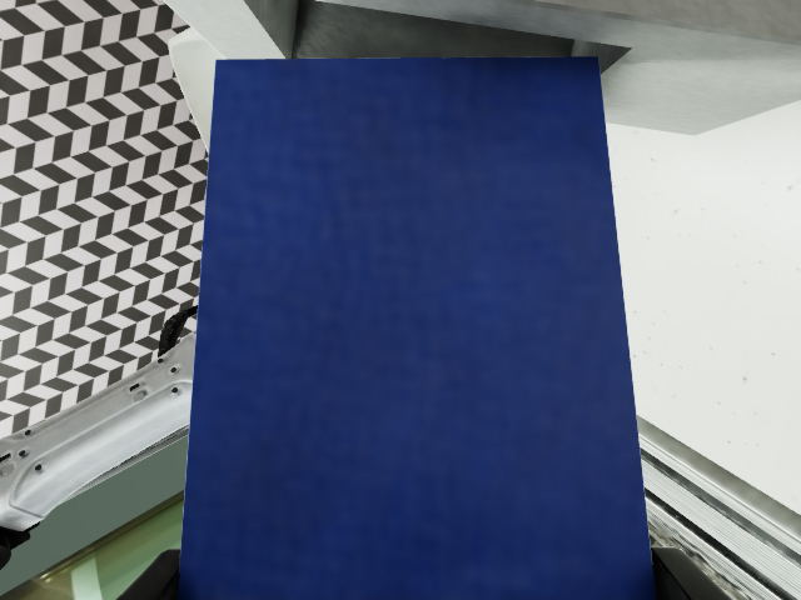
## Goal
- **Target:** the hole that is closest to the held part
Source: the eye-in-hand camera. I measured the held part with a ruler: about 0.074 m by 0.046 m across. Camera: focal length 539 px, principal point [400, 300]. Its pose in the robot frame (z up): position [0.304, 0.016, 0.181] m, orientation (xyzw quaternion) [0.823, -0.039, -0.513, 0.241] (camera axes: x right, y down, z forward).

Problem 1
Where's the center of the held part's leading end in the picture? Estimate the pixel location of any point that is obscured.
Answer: [405, 121]

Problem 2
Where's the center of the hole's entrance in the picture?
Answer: [429, 58]

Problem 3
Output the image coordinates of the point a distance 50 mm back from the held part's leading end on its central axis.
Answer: [409, 332]

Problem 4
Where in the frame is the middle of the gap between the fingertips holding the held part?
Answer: [418, 571]

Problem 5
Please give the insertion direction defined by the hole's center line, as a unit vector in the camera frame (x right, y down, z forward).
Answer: [0.15, -0.98, -0.13]

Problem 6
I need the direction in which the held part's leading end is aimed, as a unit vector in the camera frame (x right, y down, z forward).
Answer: [-0.01, -0.98, 0.22]

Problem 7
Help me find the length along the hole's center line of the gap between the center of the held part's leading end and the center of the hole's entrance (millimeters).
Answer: 14.8 mm

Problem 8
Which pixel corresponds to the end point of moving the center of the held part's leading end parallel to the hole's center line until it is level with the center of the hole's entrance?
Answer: [415, 56]

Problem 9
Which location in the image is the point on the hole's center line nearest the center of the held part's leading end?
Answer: [419, 123]

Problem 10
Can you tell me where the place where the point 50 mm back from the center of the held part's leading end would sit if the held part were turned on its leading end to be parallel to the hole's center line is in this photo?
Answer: [375, 329]

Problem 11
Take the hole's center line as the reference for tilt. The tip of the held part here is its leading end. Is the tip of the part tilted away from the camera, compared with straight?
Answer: Yes

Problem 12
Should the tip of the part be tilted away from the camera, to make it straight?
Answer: No

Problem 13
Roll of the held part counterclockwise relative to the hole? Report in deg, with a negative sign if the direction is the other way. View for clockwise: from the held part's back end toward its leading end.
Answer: 0

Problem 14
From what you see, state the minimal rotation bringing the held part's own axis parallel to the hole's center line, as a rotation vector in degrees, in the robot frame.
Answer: [2, -11, -19]

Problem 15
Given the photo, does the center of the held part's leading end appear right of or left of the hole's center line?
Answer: left

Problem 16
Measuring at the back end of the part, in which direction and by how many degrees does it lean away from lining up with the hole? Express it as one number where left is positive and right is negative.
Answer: -9°

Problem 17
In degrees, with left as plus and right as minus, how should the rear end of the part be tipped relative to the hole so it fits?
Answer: +9°

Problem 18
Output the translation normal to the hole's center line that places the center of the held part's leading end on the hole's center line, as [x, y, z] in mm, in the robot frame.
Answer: [1.5, -1.5, -2.6]

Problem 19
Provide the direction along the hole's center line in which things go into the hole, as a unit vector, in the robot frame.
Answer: [0.00, 0.86, -0.50]

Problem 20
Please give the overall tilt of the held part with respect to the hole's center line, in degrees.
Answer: 22 deg
